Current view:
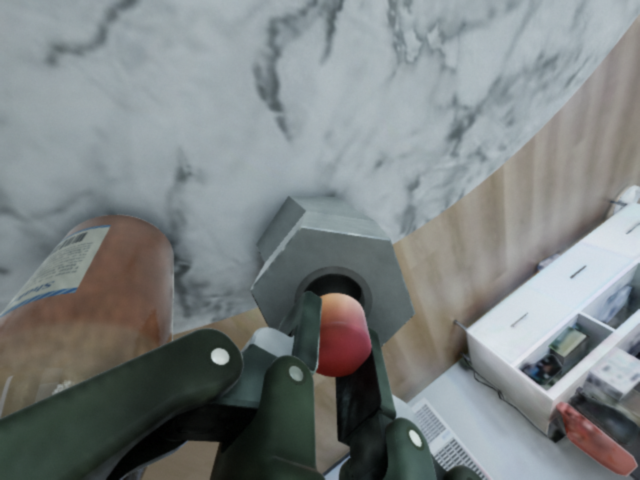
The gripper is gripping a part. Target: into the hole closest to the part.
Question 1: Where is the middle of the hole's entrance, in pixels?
(333, 302)
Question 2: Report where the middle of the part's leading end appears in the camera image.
(334, 318)
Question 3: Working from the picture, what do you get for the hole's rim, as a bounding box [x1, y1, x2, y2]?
[302, 273, 364, 329]
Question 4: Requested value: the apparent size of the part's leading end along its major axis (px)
60
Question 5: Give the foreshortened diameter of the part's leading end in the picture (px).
50
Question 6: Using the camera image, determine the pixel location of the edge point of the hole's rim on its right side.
(364, 300)
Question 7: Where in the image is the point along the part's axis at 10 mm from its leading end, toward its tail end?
(335, 334)
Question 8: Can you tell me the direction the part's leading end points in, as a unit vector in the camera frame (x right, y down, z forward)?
[0.01, -0.35, 0.93]
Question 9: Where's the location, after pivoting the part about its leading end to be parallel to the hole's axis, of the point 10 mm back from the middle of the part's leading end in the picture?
(335, 333)
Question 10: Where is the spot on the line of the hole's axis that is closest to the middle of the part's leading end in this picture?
(334, 317)
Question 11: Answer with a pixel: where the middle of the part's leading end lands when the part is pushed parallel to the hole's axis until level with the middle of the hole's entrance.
(333, 303)
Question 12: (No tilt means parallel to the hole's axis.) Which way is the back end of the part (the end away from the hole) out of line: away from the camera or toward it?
Away from the camera
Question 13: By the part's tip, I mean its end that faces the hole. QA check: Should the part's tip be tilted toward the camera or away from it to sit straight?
The tip should be tilted 5° away from the camera.
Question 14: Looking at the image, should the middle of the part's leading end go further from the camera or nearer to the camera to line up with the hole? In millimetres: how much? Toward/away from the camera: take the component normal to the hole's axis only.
1 mm nearer
